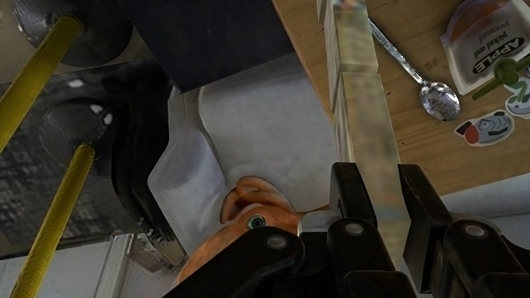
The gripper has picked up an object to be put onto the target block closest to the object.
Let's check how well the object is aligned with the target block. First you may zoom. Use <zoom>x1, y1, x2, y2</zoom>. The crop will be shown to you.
<zoom>190, 30, 430, 270</zoom>
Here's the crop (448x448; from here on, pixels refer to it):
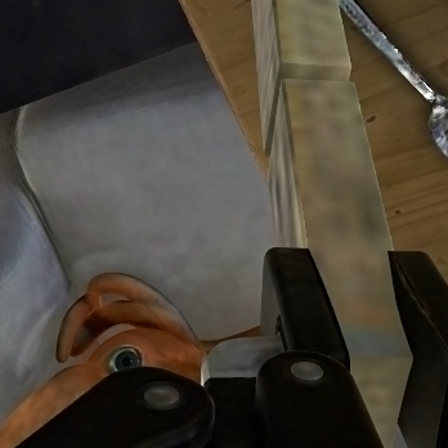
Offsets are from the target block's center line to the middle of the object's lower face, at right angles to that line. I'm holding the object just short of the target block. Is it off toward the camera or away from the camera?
It's off away from the camera.
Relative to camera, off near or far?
Far
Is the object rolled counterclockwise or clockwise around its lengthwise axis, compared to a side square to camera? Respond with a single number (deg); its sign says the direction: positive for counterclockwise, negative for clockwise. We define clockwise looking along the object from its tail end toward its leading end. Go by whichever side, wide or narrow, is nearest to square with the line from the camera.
-15
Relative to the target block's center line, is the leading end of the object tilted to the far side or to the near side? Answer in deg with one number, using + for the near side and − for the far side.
-1
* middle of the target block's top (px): (306, 114)
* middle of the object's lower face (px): (309, 129)
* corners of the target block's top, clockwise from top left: (278, 61), (353, 66), (331, 162), (262, 158)
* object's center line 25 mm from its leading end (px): (321, 204)
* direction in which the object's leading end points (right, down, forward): [0.04, -0.64, 0.76]
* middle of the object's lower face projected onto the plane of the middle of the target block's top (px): (308, 120)
